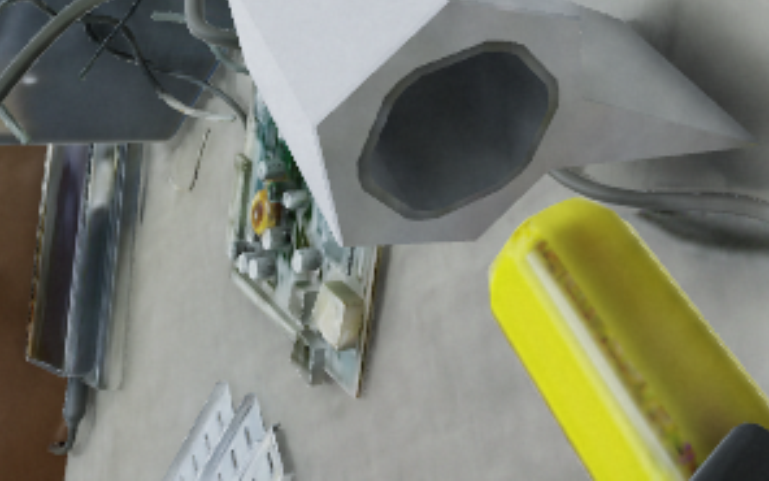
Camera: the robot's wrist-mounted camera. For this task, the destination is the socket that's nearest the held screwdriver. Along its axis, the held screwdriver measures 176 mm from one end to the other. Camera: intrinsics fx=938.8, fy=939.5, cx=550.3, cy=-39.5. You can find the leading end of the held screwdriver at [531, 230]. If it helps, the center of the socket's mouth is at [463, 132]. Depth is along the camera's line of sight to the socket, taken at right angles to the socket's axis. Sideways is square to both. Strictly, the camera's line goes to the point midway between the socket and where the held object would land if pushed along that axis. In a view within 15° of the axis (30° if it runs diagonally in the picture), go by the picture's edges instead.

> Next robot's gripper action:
Tilt the held screwdriver's rear end 14° closer to the camera, pivoting on its leading end. Then push it straight in.
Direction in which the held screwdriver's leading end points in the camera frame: [-0.58, -0.61, 0.54]
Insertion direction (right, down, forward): [-0.51, -0.46, 0.72]
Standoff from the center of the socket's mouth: 19 mm
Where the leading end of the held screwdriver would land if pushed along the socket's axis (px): [458, 133]
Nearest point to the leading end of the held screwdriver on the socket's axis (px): [536, 229]
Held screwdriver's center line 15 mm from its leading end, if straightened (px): [601, 324]
